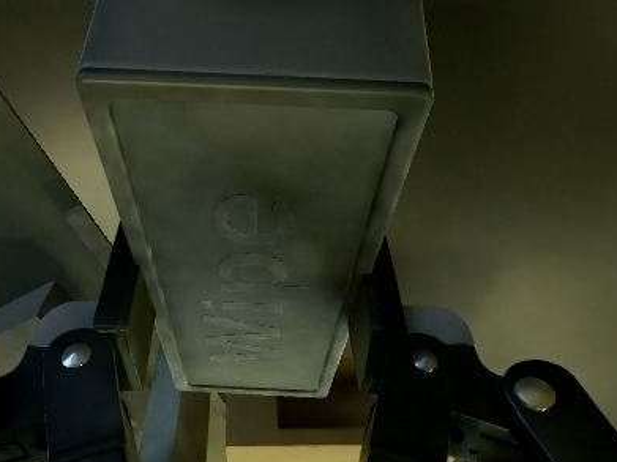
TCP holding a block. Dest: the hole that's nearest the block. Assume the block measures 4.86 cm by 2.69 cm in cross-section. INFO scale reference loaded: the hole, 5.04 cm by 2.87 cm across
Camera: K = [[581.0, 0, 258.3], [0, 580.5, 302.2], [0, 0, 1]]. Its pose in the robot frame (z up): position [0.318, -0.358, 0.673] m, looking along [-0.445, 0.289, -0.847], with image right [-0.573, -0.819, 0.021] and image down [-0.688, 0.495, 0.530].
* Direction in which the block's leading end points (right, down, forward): [-0.01, 0.47, 0.88]

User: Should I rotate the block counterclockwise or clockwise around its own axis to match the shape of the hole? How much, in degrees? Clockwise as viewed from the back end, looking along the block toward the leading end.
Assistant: Counterclockwise, 3.5°

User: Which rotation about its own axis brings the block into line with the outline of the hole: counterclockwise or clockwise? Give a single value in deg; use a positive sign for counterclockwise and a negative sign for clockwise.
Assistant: 3.5

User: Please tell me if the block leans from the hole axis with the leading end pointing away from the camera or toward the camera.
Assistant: Away

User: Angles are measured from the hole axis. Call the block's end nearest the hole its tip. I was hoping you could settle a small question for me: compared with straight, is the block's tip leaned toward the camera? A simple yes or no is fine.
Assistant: No

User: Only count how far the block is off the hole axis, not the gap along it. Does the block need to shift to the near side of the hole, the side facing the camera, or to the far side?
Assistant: far

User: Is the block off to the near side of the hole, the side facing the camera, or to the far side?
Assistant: near

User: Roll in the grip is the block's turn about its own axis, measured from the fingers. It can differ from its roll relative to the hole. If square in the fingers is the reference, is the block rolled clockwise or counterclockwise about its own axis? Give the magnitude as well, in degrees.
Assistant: Clockwise, 2.7°
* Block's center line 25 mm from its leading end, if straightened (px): (253, 318)
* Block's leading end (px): (253, 356)
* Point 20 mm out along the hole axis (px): (349, 369)

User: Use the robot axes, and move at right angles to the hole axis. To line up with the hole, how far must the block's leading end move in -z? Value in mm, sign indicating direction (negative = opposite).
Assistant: 1
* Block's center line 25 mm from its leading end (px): (254, 324)
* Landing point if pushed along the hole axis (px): (254, 395)

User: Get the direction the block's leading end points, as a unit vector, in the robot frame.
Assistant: [-0.71, 0.50, -0.50]

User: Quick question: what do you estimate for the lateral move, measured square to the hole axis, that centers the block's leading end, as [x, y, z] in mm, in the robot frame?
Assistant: [-18.9, -28.1, -0.5]

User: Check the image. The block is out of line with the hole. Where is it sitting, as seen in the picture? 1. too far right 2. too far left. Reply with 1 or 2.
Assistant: 2

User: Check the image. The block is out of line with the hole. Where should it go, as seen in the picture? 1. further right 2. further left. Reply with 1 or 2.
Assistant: 1

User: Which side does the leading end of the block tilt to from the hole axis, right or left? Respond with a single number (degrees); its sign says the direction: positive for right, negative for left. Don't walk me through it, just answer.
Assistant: -1.4

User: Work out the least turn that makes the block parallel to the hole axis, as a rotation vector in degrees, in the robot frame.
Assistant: [2, 4, 1]
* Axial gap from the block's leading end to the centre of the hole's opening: 33 mm
